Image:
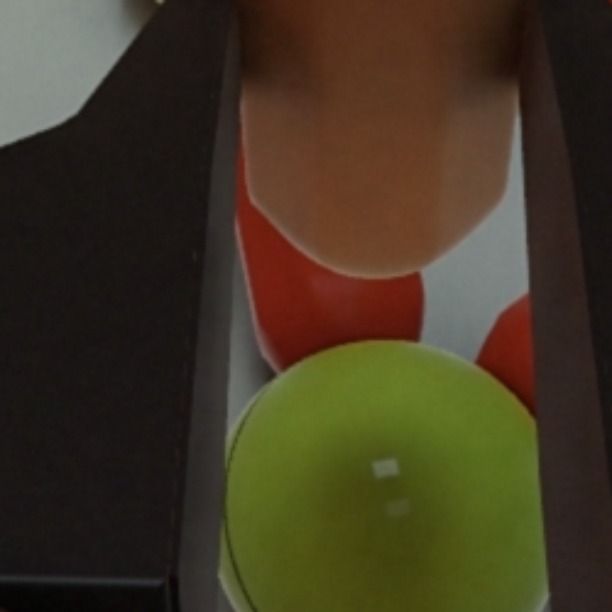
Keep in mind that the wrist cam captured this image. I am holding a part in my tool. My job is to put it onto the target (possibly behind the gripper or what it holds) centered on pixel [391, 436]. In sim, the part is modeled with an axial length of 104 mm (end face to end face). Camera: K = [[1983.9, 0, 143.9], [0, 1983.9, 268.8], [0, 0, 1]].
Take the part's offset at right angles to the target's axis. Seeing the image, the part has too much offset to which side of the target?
The left

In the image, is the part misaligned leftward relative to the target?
Yes

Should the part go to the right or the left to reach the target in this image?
The right

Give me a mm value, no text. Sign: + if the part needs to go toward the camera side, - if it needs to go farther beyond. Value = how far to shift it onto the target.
-3.7

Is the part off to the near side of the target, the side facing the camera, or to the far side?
near
